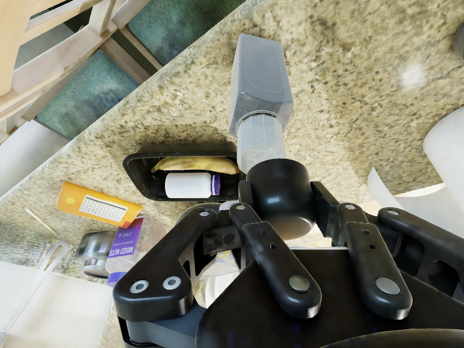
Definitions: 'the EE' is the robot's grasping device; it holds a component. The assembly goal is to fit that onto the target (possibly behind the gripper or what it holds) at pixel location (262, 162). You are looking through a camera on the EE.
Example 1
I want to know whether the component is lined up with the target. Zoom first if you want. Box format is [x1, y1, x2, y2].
[160, 120, 340, 300]
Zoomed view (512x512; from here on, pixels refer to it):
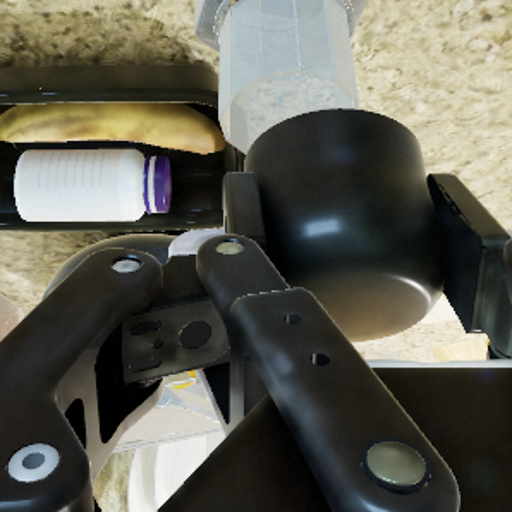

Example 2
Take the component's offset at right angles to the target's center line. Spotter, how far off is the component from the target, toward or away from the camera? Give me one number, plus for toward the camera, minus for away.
+2.2 mm

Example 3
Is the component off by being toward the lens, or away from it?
Toward the lens, 2.2 mm.

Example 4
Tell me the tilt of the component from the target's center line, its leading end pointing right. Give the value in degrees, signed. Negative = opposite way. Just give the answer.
1

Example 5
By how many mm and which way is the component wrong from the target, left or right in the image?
10.3 mm right

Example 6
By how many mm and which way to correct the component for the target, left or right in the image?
10.3 mm left

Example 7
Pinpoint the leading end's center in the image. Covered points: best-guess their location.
[331, 166]

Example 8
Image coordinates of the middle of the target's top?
[289, 120]

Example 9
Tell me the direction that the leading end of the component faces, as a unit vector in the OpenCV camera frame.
[0.04, -0.79, 0.61]

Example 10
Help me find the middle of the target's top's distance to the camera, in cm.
19.4 cm

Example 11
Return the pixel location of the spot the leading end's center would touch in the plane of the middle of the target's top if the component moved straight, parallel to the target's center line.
[325, 112]
